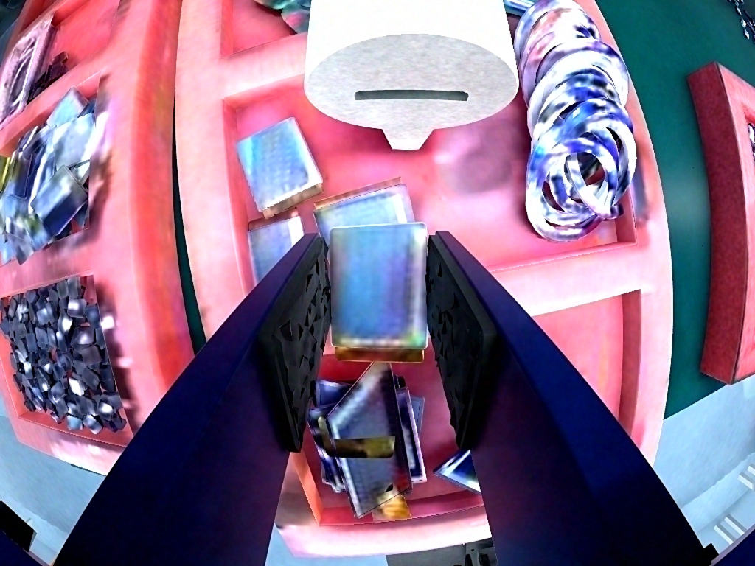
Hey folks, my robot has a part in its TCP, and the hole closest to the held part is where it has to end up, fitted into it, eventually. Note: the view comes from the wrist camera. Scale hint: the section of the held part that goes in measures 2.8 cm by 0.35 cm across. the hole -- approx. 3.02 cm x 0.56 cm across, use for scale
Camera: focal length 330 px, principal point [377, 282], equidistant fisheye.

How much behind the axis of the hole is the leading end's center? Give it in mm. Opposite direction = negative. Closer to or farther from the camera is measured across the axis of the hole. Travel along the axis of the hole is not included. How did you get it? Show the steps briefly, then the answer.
Leading end at [378, 222], hole at [411, 94]
Gap along the axis ≈ 33.4 mm
Pushed straight in, it lands at [377, 112]
Its miss has a component of 17.4 px away from the viewer
Scale that way ≈ 1.49 px/mm
Offset = 17.4 / 1.49 = 11.7 mm
Answer: 11.7
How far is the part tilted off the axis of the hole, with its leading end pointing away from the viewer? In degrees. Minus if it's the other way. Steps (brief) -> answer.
Leading end at [378, 222]
30 mm back along its center line: [380, 327]
If it were straight, that would be at [379, 327]
The difference has a component of 0.1 px toward the viewer
At about 0.81 px/mm, that's 0.1 / 0.81 = 0.1 mm
Its rear end leans asin(0.1 / 30) = 0° that way
Answer: 0
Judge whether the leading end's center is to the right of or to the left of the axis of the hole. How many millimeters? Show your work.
Leading end at [378, 222], hole at [411, 94]
Gap along the axis ≈ 33.4 mm
Pushed straight in, it lands at [377, 112]
Its miss has a component of 34.8 px to the left
Scale that way ≈ 3.61 px/mm
Offset = 34.8 / 3.61 = 9.6 mm
Answer: 9.6 mm left
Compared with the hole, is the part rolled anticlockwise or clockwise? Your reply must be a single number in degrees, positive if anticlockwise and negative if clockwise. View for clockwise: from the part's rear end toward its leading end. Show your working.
Across its leading end, its midline runs from [330, 223] to [426, 222]
Matched to the hole, that would run from [331, 223] to [426, 221]
So it's rolled about 1° clockwise
Answer: -1
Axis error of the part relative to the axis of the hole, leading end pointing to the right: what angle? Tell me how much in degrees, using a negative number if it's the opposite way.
0
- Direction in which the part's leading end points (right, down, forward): [-0.01, -1.00, -0.09]
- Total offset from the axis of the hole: 15.2 mm
